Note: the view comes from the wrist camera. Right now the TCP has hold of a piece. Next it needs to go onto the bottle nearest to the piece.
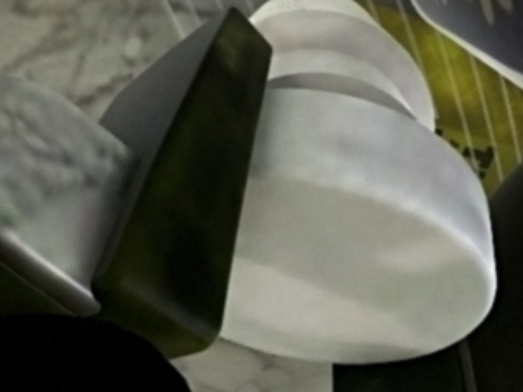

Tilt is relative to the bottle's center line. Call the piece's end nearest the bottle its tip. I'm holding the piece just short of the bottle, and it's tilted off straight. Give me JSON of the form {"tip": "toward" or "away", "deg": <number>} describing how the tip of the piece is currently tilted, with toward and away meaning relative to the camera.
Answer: {"tip": "toward", "deg": 20}
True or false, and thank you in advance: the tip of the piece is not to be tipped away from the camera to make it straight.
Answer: False
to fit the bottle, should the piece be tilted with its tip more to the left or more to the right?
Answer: left
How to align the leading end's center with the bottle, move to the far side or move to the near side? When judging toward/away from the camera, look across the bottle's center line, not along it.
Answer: Far side
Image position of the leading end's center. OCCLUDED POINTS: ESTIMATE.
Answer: (312, 227)
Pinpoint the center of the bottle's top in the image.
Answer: (313, 197)
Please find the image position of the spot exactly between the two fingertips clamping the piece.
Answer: (310, 187)
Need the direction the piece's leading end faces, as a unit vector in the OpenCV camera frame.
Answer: [0.20, -0.69, 0.70]
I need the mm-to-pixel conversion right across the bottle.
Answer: 6.3
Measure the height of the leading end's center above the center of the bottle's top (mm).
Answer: 11.0
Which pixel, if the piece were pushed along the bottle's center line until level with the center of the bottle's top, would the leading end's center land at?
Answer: (312, 187)
